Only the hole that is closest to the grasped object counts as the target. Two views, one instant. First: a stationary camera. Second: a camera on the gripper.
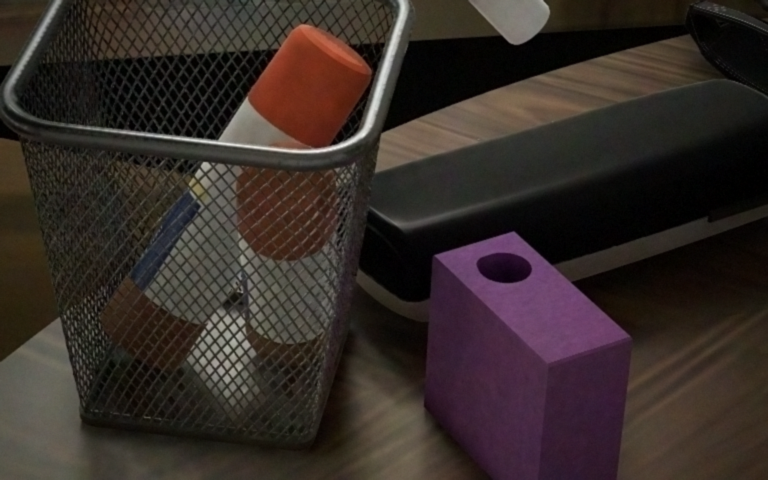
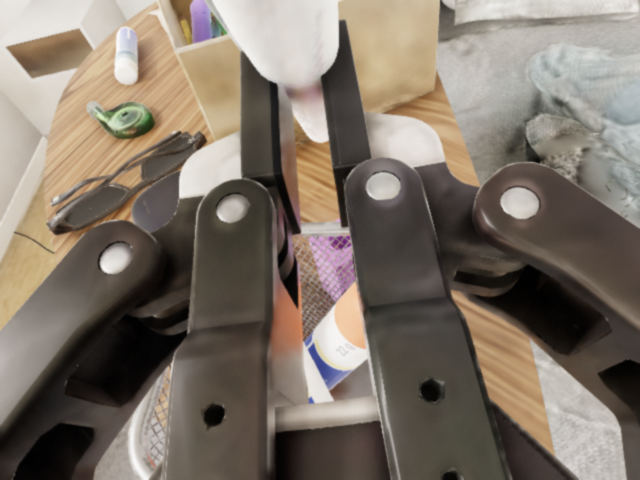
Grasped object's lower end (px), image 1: [530, 26]
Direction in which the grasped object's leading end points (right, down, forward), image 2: [0.05, -0.10, 0.99]
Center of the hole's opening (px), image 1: [503, 267]
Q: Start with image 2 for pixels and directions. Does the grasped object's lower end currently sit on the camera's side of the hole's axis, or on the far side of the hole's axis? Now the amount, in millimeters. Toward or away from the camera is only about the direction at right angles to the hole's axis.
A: 2 mm to the far side
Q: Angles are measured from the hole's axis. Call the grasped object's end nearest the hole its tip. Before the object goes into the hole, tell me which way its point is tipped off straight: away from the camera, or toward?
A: Away
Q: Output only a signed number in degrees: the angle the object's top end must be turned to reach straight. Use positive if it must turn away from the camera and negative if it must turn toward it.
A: 43
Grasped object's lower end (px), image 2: [321, 126]
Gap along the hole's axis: 76 mm
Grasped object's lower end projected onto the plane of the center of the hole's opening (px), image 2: [342, 235]
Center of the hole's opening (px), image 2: [341, 238]
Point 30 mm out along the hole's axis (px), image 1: [511, 175]
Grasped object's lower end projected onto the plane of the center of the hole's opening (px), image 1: [511, 269]
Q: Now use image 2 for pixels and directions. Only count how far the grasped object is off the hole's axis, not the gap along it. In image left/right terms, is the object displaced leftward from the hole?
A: No
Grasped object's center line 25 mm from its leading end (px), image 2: [317, 115]
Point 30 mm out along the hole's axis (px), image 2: [334, 202]
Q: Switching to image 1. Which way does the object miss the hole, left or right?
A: right
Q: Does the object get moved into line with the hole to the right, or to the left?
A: left
